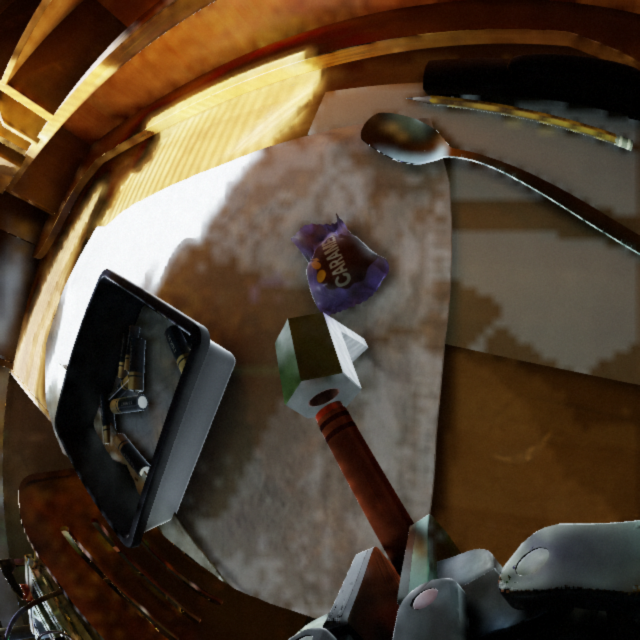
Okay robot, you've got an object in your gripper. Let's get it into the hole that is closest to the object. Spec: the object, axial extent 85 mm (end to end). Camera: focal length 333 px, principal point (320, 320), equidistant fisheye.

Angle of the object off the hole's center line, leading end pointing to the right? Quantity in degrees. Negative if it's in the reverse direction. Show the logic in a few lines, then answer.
Leading end at (327, 409)
50 mm back along its center line: (395, 530)
If it were straight, that would be at (364, 541)
The difference has a component of 33.4 px to the right
At about 3.34 px/mm, that's 33.4 / 3.34 = 10.0 mm
Its rear end leans asin(10.0 / 50) = 12° that way, so its leading end points to the left
So: -12

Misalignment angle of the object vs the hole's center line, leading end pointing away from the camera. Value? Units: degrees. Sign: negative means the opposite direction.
-3
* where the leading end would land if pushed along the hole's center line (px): (323, 395)
